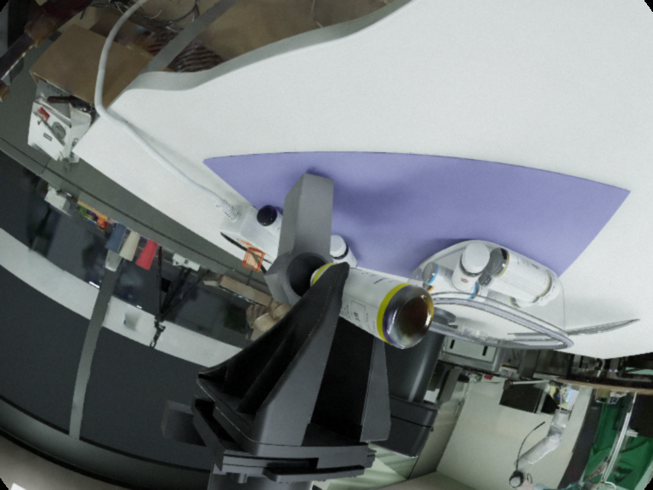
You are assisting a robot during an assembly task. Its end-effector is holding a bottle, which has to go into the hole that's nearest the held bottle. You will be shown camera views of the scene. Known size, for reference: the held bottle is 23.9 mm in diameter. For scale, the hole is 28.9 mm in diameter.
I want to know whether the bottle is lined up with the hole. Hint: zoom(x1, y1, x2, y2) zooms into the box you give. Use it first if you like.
zoom(260, 200, 460, 400)
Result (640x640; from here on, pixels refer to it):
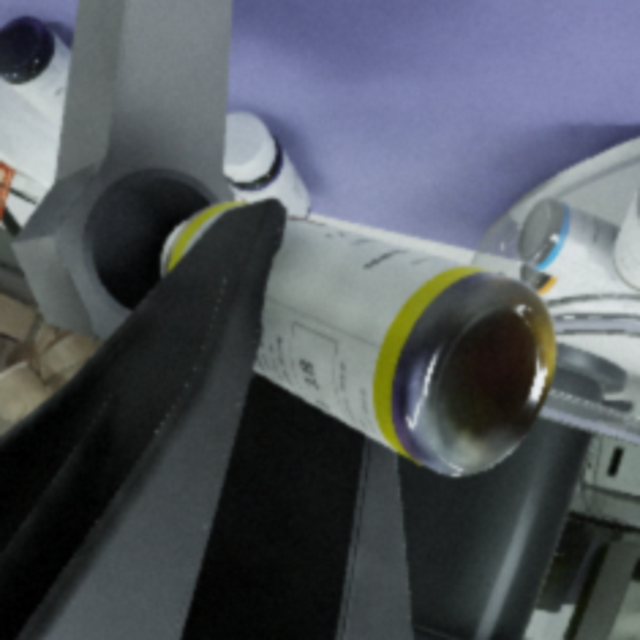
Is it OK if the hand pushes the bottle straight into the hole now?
Not yet. Swing the bottle's rear end 13 deg toward the top of the picture and 7 deg toward the viewer, pivoting on its leading end. Shift the bottle 3 mm toward the top of the picture. Then guide it straight in.
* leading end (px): (202, 260)
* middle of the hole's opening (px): (160, 247)
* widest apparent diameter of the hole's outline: 140 px
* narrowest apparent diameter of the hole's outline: 133 px
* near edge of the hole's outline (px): (91, 251)
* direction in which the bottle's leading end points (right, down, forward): [-0.47, -0.09, 0.88]
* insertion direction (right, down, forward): [-0.36, 0.14, 0.92]
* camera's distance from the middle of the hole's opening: 18.2 cm
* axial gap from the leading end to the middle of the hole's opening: 28 mm
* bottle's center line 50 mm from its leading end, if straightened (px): (343, 253)
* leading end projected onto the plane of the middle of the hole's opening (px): (155, 261)
